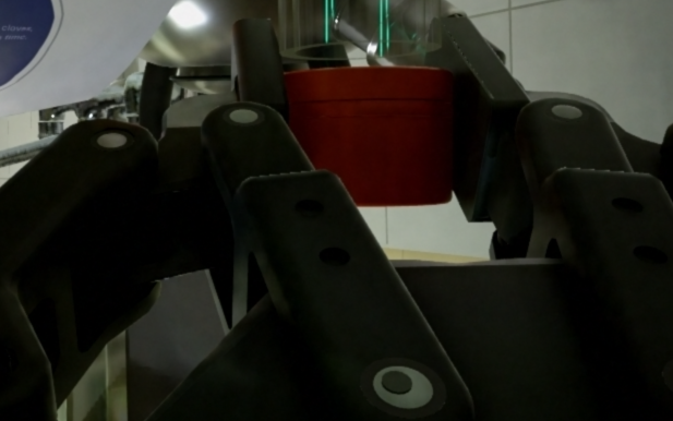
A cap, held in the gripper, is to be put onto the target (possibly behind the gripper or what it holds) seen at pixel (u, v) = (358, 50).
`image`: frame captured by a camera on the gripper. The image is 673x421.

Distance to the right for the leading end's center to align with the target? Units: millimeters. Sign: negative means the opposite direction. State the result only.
0

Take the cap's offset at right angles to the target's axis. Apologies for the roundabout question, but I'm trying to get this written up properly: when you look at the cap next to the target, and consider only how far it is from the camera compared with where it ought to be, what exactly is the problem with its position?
It's too far from the camera
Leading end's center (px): (358, 75)
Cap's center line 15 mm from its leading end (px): (359, 160)
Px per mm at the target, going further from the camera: 0.7
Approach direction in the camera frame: [-0.02, -1.00, -0.01]
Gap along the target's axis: 3 mm
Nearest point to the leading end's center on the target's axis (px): (359, 69)
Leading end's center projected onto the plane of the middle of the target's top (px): (358, 58)
